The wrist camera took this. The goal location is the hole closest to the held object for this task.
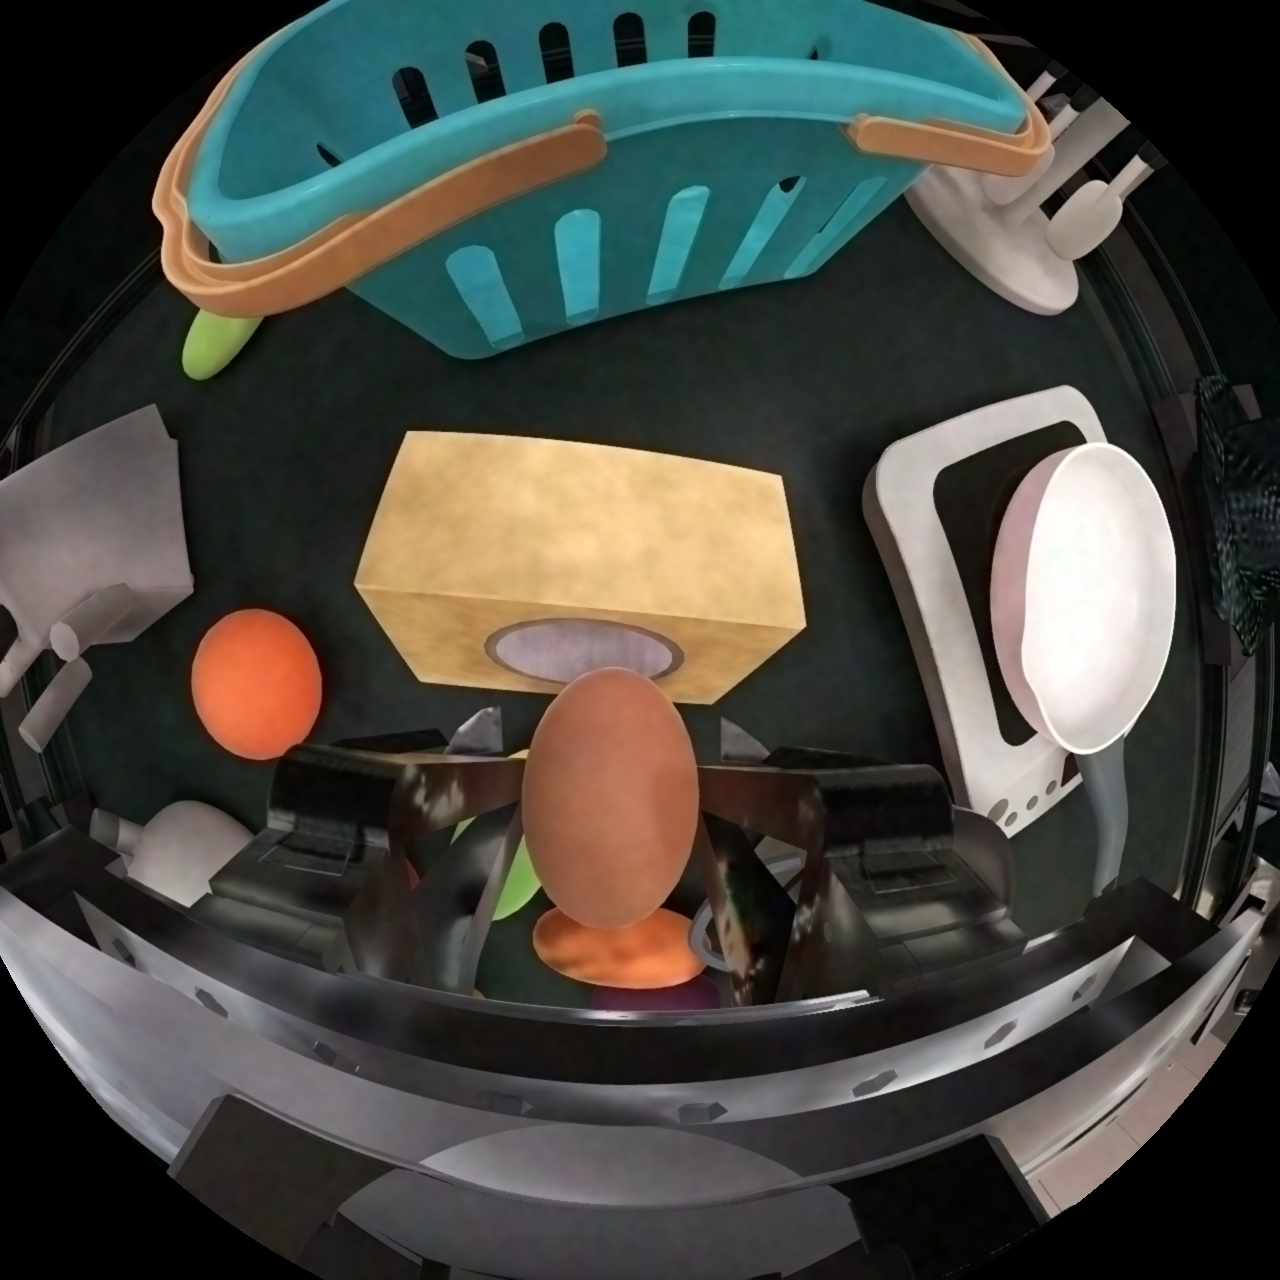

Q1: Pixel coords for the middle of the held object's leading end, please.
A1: x=615, y=670
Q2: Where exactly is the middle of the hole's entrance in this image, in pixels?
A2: x=583, y=658
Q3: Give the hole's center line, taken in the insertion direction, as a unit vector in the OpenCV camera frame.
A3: [0.01, -0.92, 0.39]
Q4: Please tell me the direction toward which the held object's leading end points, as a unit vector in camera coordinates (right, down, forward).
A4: [0.02, -0.90, 0.44]
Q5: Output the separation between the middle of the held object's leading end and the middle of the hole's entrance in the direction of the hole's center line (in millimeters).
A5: 2.8 mm
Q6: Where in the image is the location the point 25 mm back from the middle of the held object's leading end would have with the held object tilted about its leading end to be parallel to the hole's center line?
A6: x=612, y=771
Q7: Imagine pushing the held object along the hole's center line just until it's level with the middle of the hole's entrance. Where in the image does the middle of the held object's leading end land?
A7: x=616, y=660
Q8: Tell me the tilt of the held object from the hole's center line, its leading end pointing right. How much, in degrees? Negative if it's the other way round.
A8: +1
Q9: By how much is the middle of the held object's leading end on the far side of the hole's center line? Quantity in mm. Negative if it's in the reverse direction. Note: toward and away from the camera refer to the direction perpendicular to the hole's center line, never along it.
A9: +0.3
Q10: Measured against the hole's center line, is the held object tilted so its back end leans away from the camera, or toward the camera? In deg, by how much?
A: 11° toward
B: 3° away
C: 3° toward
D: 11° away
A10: C
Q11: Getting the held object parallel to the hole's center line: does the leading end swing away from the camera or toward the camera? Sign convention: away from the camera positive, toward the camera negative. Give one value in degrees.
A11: -3
